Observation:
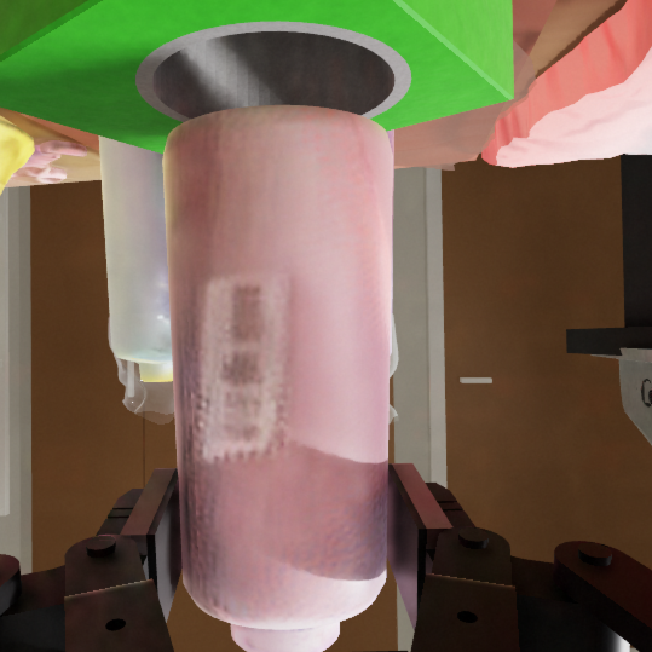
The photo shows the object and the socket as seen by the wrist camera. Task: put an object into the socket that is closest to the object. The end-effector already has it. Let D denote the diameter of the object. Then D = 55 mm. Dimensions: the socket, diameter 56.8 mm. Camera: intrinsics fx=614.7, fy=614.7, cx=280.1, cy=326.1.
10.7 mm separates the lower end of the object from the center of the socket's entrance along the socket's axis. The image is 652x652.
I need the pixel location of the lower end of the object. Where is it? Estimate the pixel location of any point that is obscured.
(277,139)
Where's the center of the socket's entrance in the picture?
(273,90)
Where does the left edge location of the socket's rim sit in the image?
(154,92)
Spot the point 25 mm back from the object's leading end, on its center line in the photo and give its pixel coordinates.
(279,242)
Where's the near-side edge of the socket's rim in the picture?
(272,31)
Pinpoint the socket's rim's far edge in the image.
(274,131)
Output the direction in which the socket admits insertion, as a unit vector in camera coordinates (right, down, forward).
[-0.01, -1.00, 0.02]
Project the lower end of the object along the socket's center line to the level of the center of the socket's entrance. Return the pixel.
(276,95)
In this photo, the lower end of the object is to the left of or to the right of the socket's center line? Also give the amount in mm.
Right, 0.7 mm
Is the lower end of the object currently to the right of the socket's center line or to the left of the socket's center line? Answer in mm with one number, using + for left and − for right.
-0.7
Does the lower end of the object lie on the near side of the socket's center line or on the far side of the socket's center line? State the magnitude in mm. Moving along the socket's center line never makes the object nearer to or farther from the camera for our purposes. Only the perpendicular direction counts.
Far side, 3.0 mm
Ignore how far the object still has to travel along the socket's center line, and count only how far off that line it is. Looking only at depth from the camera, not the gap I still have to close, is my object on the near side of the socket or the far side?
It's on the far side.
